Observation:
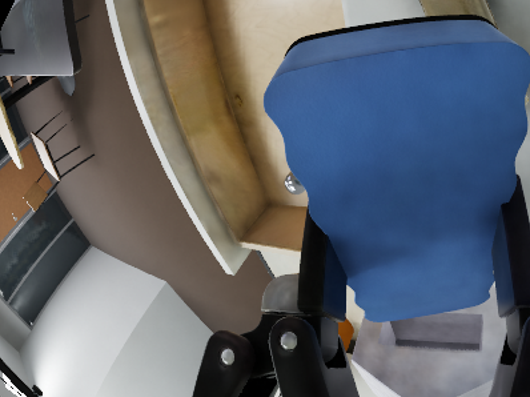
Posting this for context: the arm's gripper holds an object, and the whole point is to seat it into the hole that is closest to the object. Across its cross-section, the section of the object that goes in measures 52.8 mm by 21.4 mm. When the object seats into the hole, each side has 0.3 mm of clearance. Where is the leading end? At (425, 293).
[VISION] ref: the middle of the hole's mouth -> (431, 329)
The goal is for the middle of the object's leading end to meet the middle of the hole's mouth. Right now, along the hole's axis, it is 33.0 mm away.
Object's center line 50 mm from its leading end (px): (416, 219)
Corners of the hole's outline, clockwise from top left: (385, 309), (483, 314), (482, 351), (377, 344)
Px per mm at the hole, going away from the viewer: 1.6
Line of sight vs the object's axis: 27 degrees
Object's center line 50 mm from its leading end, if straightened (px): (412, 203)
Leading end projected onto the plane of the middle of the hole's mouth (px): (431, 330)

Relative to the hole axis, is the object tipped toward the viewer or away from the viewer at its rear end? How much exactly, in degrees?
Toward, 9 degrees

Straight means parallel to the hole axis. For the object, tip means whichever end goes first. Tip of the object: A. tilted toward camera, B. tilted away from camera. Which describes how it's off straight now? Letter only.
B

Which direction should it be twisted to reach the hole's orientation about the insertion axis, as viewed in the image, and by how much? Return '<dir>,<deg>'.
clockwise,16
